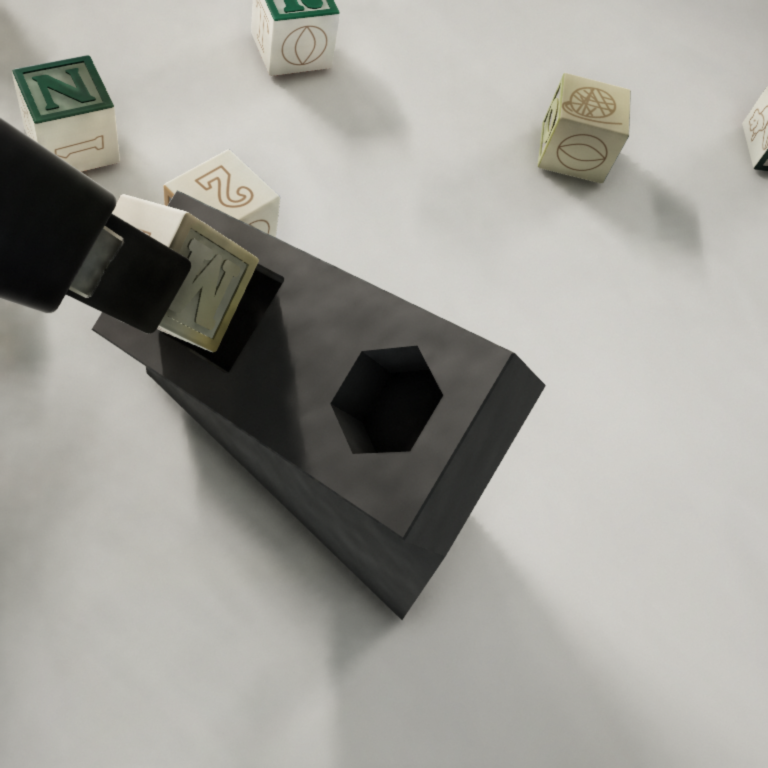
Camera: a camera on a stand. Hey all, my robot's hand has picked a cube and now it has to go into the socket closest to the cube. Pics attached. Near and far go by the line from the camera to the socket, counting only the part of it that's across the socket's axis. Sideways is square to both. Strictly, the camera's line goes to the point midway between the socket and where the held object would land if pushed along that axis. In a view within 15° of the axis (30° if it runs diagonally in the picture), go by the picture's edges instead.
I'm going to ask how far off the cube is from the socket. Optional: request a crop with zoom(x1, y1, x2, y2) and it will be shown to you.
zoom(110, 190, 340, 420)
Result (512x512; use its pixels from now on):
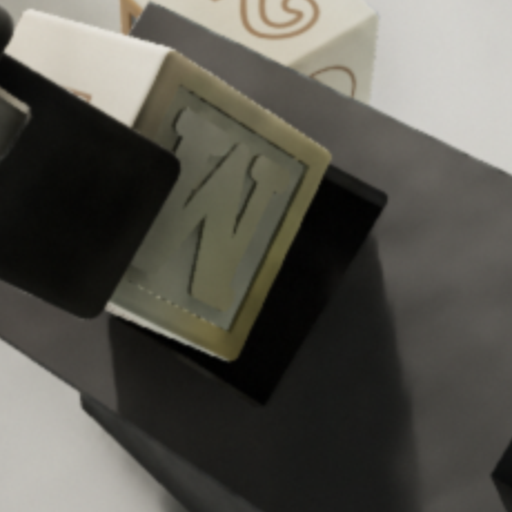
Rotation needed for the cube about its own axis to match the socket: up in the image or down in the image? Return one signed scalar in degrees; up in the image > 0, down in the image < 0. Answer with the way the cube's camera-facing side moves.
-6
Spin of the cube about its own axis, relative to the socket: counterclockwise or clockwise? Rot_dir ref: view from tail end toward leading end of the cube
counterclockwise
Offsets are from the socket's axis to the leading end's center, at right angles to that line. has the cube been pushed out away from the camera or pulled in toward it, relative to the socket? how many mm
pushed out away from the camera, 4.1 mm
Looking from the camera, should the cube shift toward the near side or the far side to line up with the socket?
Near side
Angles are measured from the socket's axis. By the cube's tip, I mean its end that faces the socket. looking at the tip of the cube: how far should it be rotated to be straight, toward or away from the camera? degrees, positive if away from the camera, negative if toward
+5°
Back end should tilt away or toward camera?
toward
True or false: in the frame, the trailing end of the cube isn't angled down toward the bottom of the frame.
False
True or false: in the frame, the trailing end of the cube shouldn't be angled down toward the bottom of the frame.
True
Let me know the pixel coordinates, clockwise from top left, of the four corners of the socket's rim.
(228, 111), (391, 195), (261, 411), (105, 312)
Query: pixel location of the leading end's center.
(212, 232)
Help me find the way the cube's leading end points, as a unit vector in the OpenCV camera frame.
[0.53, 0.31, 0.79]
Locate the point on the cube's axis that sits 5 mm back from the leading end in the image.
(186, 217)
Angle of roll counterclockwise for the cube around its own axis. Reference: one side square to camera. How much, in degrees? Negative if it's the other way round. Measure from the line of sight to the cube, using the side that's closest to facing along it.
6
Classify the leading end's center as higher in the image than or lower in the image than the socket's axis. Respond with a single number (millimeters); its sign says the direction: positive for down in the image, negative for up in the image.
-0.4
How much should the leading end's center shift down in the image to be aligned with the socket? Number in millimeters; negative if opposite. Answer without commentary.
0.4
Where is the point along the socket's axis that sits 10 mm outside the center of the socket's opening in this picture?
(197, 226)
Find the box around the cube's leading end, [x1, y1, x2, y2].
[94, 109, 337, 366]
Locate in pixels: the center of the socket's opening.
(243, 256)
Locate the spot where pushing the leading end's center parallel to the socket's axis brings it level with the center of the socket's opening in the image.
(226, 241)
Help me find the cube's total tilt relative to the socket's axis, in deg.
6°
